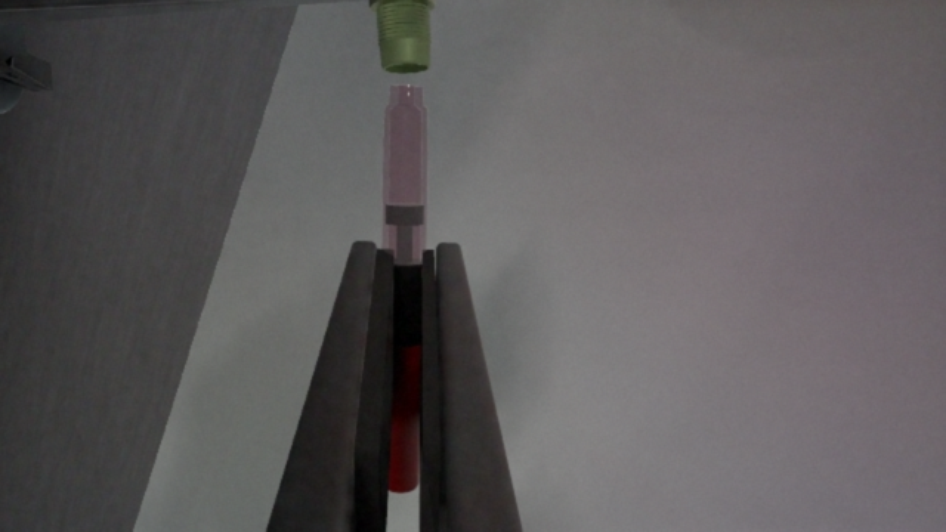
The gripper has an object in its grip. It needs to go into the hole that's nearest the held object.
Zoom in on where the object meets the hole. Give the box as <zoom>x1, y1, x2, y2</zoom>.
<zoom>230, 0, 530, 300</zoom>
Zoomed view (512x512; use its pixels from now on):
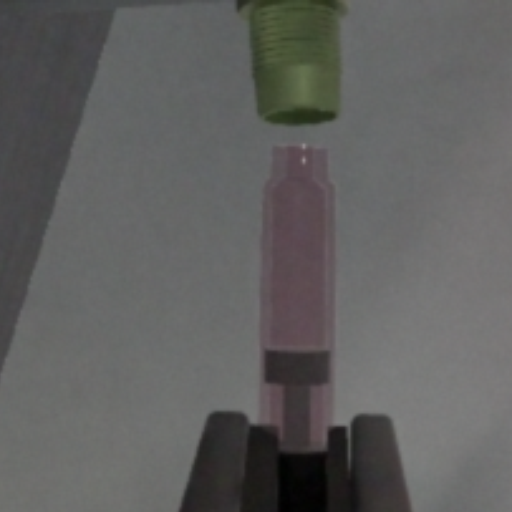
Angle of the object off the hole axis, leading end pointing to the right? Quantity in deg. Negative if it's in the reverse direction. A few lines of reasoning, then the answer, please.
Leading end at (300, 146)
30 mm back along its center line: (296, 450)
If it were straight, that would be at (318, 454)
The difference has a component of 22.2 px to the left
At about 10.08 px/mm, that's 22.2 / 10.08 = 2.2 mm
Its rear end leans asin(2.2 / 30) = 4° that way, so its leading end points to the right
Answer: +4
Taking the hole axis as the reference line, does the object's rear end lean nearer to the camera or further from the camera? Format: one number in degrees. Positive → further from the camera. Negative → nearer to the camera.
+8
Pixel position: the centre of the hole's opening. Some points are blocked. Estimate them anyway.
(300, 117)
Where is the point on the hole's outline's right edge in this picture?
(336, 115)
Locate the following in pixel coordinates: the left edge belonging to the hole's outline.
(263, 118)
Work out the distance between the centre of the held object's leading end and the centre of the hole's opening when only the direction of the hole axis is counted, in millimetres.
3.4 mm
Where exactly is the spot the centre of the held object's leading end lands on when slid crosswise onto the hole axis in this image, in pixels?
(302, 152)
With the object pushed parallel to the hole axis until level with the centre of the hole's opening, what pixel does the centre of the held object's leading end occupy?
(298, 110)
